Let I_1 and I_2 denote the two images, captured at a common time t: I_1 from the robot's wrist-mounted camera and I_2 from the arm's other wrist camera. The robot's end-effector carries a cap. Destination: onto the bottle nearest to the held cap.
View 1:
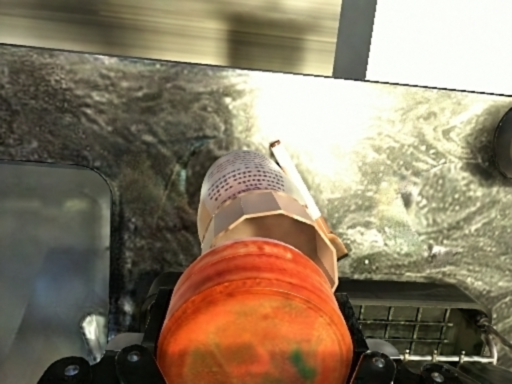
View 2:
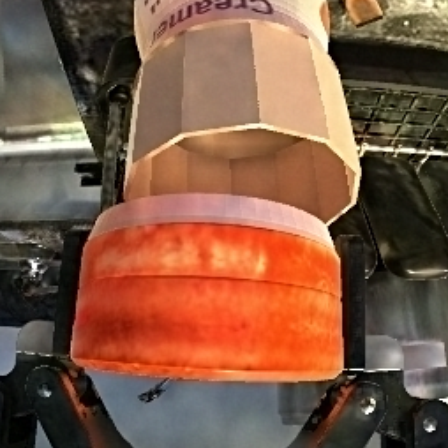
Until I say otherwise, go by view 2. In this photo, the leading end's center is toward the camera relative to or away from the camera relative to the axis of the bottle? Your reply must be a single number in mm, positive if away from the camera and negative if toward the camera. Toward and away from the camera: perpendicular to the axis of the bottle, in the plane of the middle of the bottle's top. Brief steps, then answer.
View 2: leading end at (212, 236), bottle at (242, 198)
View 1: leading end at (252, 302), bottle at (270, 276)
Let g be the gap along the axis, d the offset away from view 2's camera, and s the offset to the right in view 2
s ≈ -8.7 mm
In view 2 it looks 10.3 mm out along the axis: 0.87 g + 0.49 d + 0.02 s = 10.3
In view 1 it looks 8.3 mm out along the axis: 0.45 g + 0.84 d + 0.29 s = 8.3
Solving: g = 6.8 mm, d = 9.2 mm
So: 9.2
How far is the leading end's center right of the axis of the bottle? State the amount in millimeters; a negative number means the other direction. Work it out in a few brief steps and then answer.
Leading end at (212, 236), bottle at (242, 198)
Gap along the axis ≈ 7.0 mm
Pushed straight on, it lands at (212, 214)
Its miss has a component of 31.0 px left
Scale that way ≈ 3.57 px/mm
Offset = 31.0 / 3.57 = 8.7 mm
So: -8.7
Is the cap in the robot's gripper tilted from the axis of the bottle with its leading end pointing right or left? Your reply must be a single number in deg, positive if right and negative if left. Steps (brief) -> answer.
Leading end at (212, 236)
30 mm back along its center line: (206, 343)
If it were straight, that would be at (212, 342)
The difference has a component of 6.3 px left
At about 3.77 px/mm, that's 6.3 / 3.77 = 1.7 mm
Its tail end leans asin(1.7 / 30) = 3° that way, so its leading end points right
So: 3
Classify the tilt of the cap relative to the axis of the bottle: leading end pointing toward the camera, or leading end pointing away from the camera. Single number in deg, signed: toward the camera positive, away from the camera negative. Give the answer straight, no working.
8
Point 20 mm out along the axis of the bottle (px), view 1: (277, 298)
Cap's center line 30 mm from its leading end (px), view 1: (254, 351)
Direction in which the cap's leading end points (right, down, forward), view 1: [-0.03, -0.37, 0.93]
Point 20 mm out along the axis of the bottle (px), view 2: (245, 268)
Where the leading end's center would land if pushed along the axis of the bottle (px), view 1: (250, 294)
